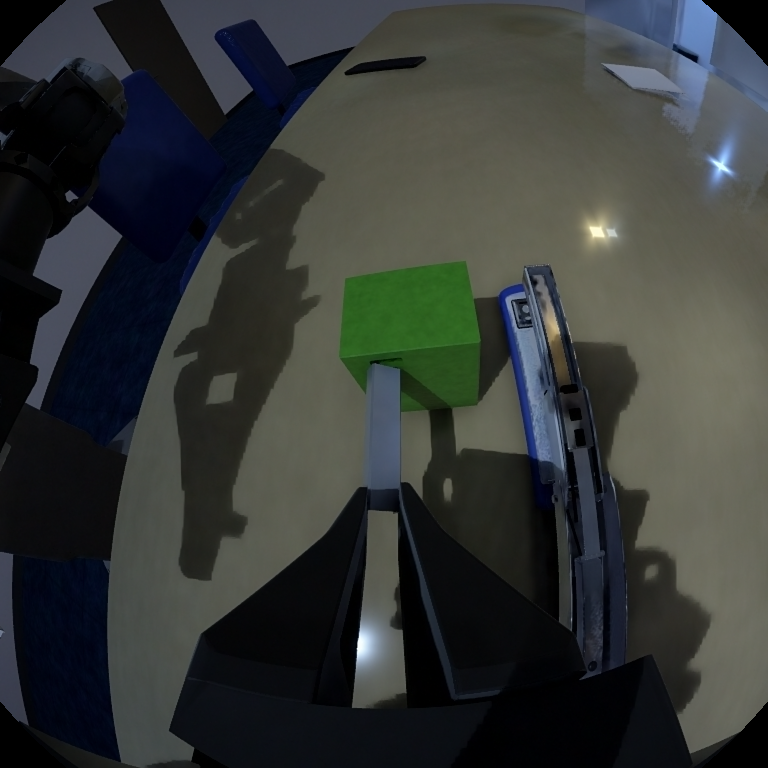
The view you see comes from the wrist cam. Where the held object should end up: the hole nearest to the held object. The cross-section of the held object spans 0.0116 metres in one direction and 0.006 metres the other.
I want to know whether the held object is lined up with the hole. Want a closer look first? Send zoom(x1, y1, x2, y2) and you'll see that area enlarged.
zoom(320, 320, 460, 460)
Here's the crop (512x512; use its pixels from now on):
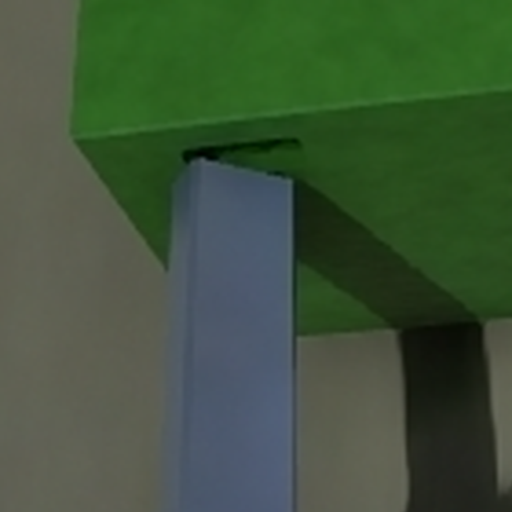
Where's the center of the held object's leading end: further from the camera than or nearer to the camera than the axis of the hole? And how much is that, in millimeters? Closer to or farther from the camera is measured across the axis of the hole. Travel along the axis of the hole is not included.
further, 3 mm
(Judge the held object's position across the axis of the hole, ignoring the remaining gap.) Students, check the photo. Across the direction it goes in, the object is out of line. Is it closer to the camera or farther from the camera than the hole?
Farther
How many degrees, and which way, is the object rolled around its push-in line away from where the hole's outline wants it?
36° clockwise.
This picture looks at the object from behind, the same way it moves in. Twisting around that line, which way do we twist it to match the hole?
Counterclockwise.
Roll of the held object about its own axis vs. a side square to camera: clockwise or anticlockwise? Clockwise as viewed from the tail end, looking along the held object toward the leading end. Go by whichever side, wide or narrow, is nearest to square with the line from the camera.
clockwise
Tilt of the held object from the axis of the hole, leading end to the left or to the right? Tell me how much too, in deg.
right, 1°
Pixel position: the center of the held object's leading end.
[235, 182]
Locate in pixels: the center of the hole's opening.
[245, 158]
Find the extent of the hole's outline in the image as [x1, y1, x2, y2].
[178, 136, 310, 179]
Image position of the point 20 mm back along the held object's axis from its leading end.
[232, 360]
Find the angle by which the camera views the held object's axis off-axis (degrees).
59°
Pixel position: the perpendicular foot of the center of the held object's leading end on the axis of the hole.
[245, 169]
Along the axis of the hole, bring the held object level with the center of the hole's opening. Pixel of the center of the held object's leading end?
[235, 172]
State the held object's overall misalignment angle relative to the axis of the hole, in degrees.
4°
